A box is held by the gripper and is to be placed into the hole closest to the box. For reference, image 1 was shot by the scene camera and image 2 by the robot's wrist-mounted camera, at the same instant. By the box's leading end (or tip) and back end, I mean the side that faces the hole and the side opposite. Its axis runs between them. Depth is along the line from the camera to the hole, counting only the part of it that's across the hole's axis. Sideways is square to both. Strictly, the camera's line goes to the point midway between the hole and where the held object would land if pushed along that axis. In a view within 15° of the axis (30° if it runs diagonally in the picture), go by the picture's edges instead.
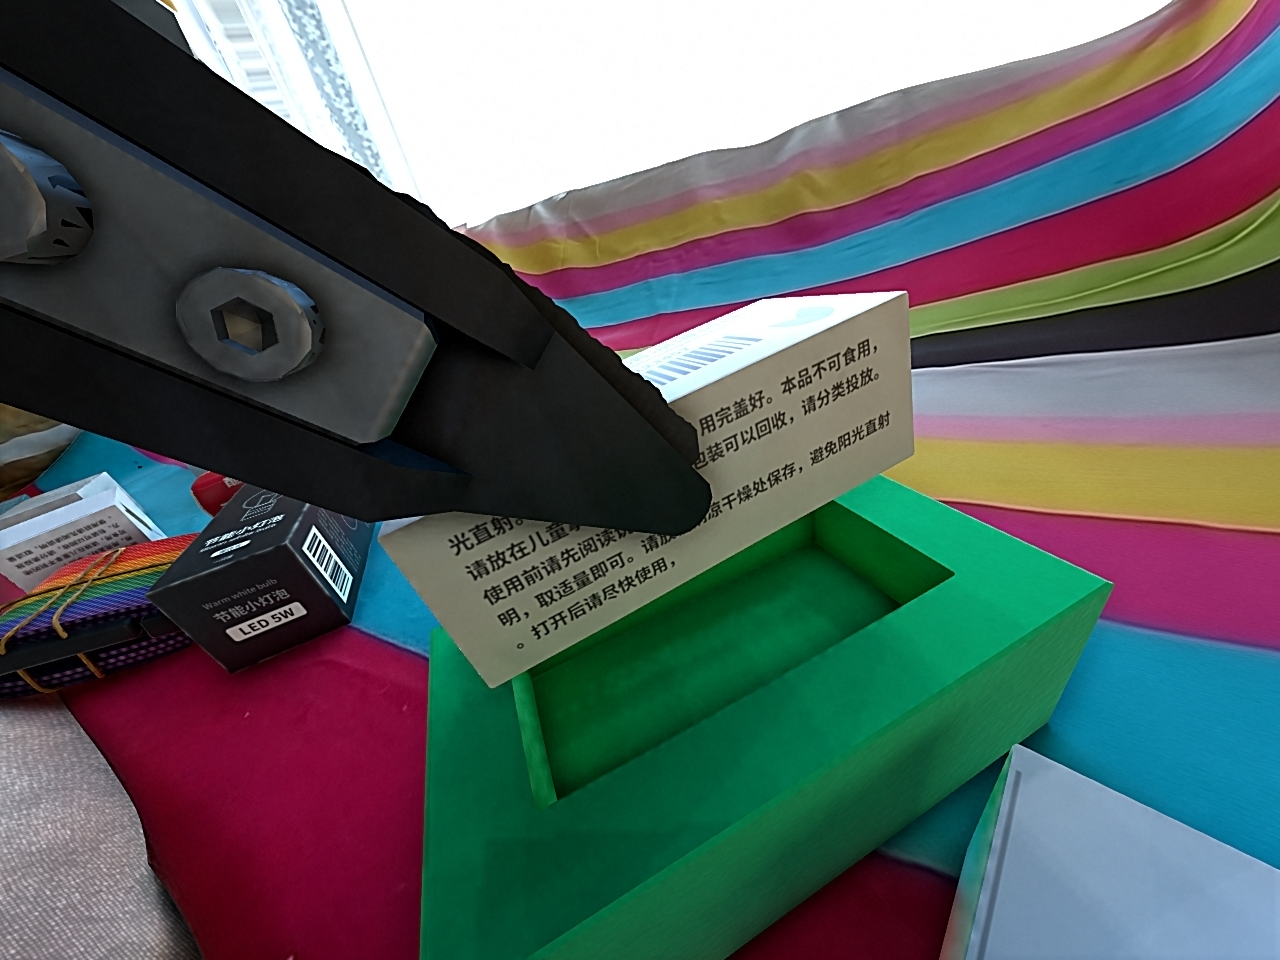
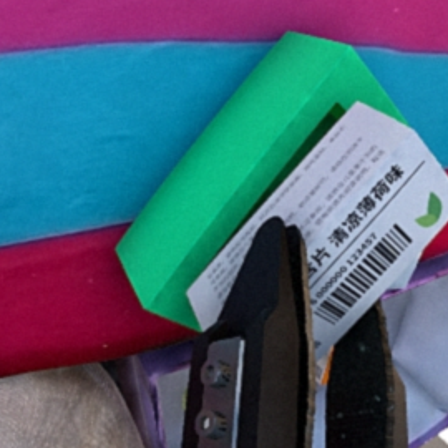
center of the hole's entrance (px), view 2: x=295, y=217
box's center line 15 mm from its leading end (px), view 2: x=327, y=251
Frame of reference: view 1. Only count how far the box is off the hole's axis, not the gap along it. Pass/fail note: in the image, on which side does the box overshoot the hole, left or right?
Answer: Left
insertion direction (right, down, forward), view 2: [-0.56, -0.40, 0.72]
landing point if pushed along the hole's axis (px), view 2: x=279, y=205
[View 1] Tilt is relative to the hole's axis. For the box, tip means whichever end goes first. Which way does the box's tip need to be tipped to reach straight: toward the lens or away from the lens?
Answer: Away from the lens, by 3°.
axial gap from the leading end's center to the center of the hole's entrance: 14.6 mm
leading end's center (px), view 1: x=678, y=516
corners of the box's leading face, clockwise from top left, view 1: x=483, y=565, x=785, y=415, x=917, y=456, x=491, y=694
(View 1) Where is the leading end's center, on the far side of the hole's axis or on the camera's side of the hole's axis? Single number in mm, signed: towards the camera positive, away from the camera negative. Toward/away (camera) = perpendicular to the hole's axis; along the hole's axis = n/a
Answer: -8.0
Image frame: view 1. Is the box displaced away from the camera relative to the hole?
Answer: Yes
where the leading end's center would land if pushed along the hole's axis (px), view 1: x=690, y=575
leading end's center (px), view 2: x=304, y=225
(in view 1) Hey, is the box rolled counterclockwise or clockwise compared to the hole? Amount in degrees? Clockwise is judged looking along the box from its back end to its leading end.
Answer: 1° clockwise
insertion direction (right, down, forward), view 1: [0.21, 0.84, 0.50]
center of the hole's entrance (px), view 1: x=714, y=603
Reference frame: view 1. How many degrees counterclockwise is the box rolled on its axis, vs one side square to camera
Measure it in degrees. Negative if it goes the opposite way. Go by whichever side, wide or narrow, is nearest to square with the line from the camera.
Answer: 15
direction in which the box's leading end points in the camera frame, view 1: [0.32, 0.84, 0.45]
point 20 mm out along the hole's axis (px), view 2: x=330, y=245
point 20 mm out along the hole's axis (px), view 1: x=699, y=515
